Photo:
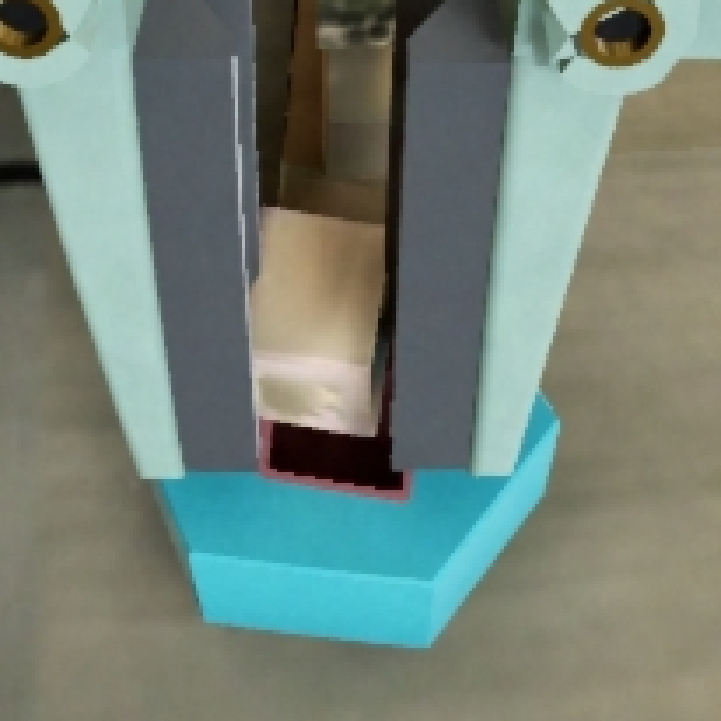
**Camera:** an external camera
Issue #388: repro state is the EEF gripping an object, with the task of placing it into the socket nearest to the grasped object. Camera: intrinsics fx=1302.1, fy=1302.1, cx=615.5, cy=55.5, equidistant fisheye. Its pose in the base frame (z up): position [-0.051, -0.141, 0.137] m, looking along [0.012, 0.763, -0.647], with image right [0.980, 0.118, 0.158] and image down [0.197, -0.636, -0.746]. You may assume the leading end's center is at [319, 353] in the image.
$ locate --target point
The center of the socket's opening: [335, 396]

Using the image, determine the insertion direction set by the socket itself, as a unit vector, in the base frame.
[0.00, 0.00, -1.00]
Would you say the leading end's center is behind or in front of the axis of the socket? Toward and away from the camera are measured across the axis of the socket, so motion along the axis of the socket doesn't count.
Behind
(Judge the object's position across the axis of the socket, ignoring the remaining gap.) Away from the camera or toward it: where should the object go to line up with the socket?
Toward it
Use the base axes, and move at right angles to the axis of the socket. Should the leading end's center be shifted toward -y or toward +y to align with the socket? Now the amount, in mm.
-y, 3.4 mm
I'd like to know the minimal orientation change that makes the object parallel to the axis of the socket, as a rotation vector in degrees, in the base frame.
[0, 0, 0]
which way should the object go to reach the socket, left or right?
right
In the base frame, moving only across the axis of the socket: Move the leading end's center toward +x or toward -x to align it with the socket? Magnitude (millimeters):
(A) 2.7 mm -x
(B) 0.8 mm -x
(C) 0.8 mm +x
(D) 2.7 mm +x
D
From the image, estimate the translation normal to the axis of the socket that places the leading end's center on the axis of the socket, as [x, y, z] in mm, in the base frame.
[2.7, -3.4, 0.0]
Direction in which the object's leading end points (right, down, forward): [-0.16, 0.75, 0.65]
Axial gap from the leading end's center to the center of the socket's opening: 2.5 mm
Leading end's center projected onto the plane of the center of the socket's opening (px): [319, 366]
